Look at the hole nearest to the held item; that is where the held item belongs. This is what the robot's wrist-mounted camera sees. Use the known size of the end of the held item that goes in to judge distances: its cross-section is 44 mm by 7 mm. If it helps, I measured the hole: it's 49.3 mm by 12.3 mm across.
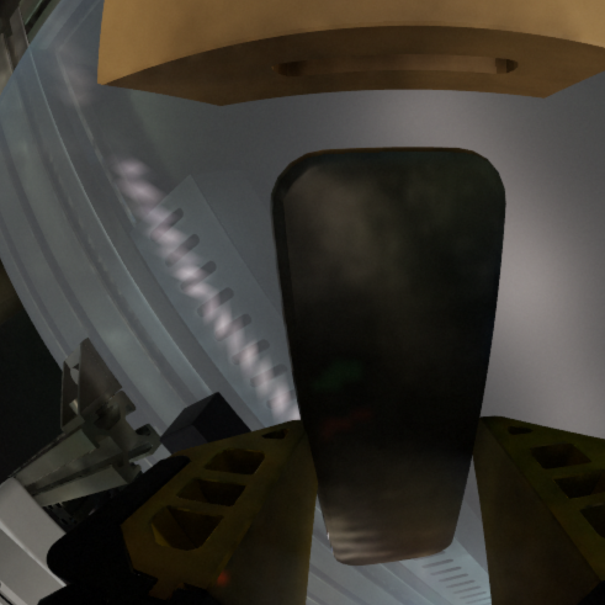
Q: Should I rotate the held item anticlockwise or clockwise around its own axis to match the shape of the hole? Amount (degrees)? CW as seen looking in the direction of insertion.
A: 13 degrees anticlockwise

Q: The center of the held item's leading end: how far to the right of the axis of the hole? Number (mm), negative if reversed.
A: -0.5

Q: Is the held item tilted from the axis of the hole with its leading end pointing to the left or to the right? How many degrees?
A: 0 degrees

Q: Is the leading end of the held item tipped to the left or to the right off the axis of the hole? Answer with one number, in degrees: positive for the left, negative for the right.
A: 0

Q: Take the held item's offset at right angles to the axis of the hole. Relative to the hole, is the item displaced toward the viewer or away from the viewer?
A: Toward the viewer

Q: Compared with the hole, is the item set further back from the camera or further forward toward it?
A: Further forward

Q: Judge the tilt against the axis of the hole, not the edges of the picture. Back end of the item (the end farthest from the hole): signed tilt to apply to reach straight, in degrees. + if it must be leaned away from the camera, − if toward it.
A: -4°

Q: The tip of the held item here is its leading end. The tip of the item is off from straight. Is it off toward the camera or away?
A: toward

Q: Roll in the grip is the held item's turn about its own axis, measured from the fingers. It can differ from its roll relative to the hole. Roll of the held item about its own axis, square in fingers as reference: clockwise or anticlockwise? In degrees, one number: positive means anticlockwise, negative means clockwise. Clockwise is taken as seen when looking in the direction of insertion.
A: -9

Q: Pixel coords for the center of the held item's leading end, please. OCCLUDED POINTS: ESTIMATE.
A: (392, 147)

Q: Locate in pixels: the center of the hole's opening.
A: (393, 62)

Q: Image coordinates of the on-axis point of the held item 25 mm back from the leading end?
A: (393, 279)

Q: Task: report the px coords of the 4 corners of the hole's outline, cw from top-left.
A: (264, 65), (524, 61), (509, 74), (285, 77)

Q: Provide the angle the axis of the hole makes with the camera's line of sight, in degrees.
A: 74

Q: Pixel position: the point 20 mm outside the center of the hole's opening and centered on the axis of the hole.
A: (394, 158)

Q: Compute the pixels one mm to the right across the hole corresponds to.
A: 5.0

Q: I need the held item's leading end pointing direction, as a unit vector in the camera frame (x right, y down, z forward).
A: [-0.02, -0.91, -0.41]

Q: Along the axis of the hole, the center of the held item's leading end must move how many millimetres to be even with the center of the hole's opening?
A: 18.2 mm

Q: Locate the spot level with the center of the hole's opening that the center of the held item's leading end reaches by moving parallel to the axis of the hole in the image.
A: (391, 49)

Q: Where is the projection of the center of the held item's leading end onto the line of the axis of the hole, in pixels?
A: (394, 149)
